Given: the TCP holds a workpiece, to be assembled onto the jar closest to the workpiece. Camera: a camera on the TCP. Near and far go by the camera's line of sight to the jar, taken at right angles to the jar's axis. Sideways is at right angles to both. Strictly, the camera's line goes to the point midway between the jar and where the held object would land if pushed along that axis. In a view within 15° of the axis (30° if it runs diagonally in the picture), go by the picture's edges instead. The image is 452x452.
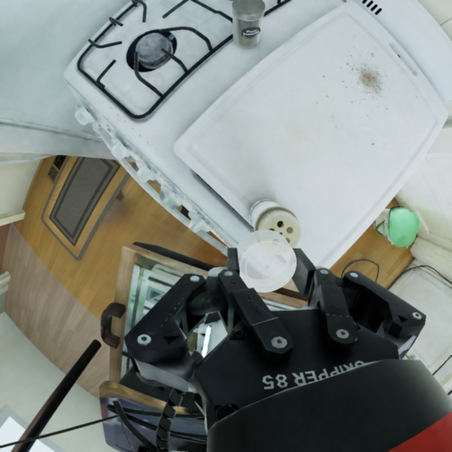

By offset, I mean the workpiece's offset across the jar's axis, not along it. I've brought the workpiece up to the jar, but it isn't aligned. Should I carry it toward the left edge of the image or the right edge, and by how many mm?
The right edge, 21.9 mm

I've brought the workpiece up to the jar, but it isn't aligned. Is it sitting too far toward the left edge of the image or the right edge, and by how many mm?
The left edge, 21.9 mm

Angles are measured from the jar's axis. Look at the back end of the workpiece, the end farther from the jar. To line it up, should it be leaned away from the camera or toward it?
Toward it

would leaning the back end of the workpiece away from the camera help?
no
